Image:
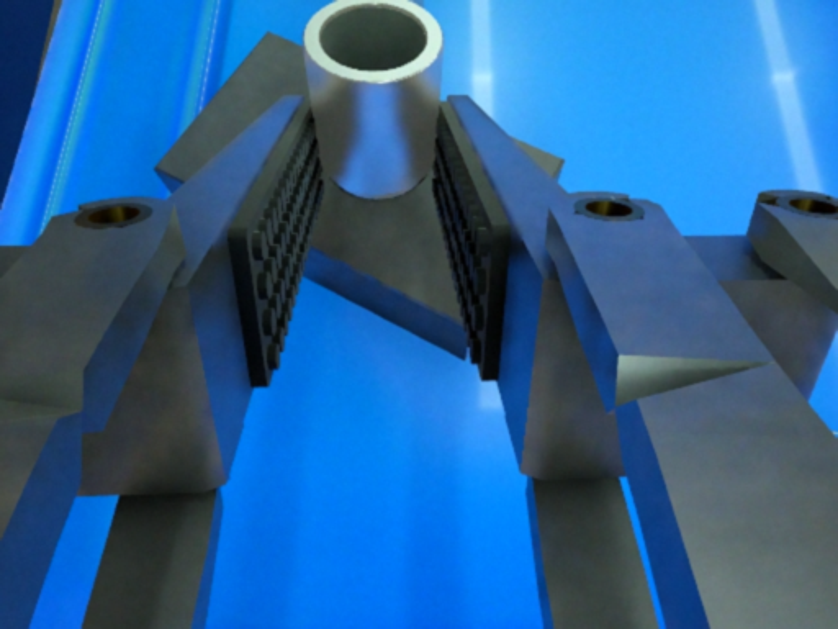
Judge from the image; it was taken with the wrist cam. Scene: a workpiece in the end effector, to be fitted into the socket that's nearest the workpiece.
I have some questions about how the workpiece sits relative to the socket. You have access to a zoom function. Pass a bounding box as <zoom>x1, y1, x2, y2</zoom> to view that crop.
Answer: <zoom>170, 0, 610, 440</zoom>
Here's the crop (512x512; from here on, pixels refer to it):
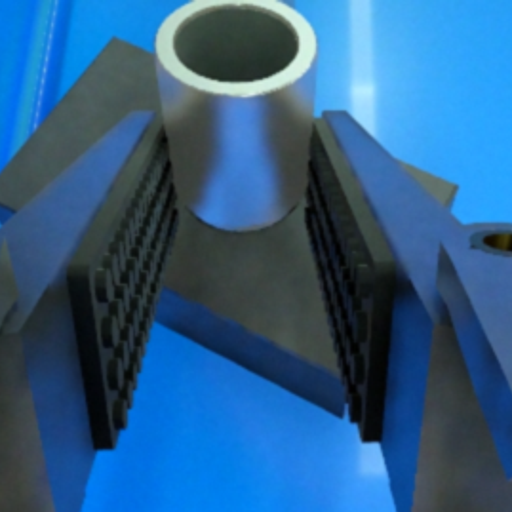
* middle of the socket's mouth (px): (241, 176)
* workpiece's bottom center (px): (241, 189)
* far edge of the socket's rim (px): (234, 124)
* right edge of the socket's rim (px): (306, 168)
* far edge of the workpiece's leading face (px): (235, 150)
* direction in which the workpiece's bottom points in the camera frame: [-0.03, 0.51, 0.86]
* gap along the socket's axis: 12 mm
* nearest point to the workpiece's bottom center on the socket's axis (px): (236, 139)
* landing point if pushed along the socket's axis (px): (246, 224)
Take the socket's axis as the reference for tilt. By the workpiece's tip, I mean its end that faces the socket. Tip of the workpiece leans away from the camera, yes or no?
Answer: No
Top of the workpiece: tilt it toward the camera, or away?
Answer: Toward
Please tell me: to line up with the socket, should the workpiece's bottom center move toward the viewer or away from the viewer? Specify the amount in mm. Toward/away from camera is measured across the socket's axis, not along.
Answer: away, 12 mm
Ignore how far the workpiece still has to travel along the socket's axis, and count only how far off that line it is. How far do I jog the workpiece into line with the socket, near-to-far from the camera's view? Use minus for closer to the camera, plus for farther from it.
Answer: +12 mm
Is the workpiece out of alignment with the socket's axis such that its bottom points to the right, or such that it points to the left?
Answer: left
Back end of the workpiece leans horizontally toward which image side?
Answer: Right
